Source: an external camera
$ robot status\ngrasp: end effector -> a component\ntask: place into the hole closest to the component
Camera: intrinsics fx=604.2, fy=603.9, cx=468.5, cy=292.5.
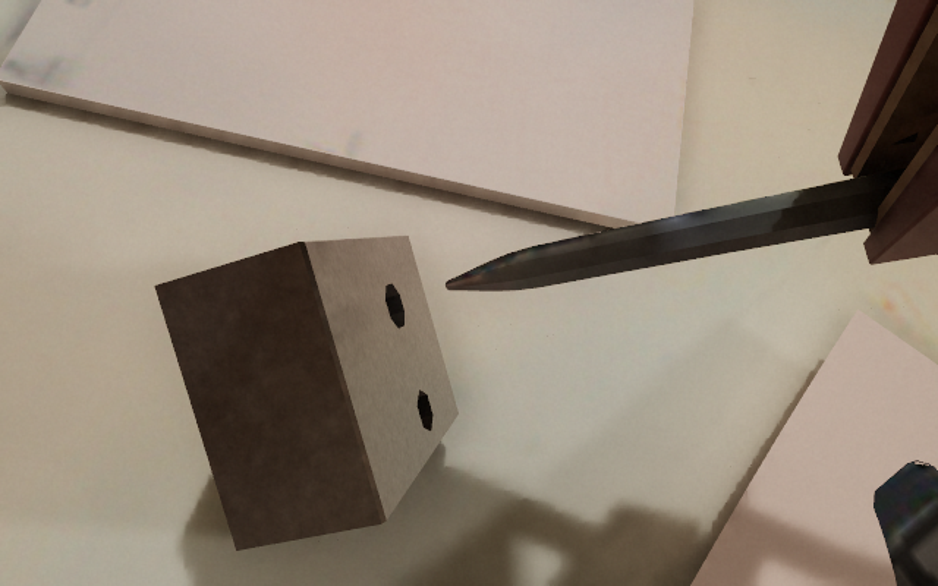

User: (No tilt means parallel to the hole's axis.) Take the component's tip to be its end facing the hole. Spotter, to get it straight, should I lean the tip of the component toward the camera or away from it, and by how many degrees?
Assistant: Toward the camera, 10.4°
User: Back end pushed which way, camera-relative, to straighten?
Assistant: Away from the camera.
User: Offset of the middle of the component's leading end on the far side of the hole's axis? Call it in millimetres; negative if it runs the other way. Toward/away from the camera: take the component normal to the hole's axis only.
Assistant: -2.6
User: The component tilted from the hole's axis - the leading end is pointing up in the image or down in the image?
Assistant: Up
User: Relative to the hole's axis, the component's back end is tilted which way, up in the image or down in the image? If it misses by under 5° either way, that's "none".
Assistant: none
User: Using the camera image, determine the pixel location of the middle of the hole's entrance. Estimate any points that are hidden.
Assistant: (395, 305)
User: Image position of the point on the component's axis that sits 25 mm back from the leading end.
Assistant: (577, 257)
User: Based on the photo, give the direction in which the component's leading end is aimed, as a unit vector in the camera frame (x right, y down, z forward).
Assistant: [-0.90, 0.19, 0.39]
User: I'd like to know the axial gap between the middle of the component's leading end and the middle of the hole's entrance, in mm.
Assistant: 11.4
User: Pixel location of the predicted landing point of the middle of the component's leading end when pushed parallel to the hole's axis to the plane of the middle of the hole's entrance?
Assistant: (389, 301)
